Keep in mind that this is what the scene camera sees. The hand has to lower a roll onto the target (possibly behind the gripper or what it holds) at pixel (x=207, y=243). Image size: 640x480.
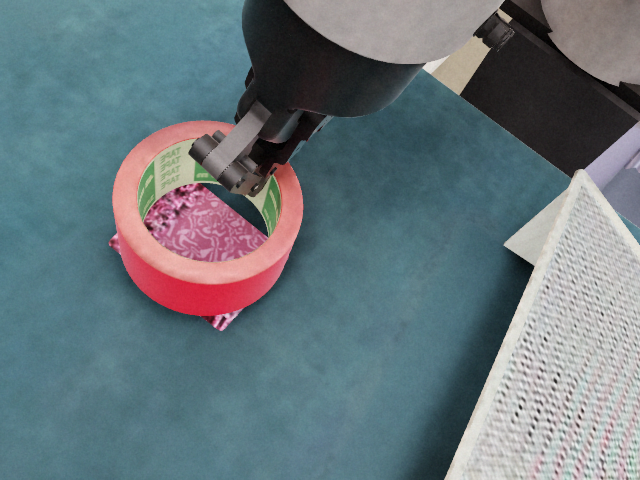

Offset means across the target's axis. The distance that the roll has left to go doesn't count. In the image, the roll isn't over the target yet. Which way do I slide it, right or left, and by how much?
Right, 1 mm
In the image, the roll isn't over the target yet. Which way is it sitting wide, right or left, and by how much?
Left, 1 mm
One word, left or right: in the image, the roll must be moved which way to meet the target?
right
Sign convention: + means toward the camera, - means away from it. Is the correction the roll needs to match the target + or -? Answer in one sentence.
The correction is +.
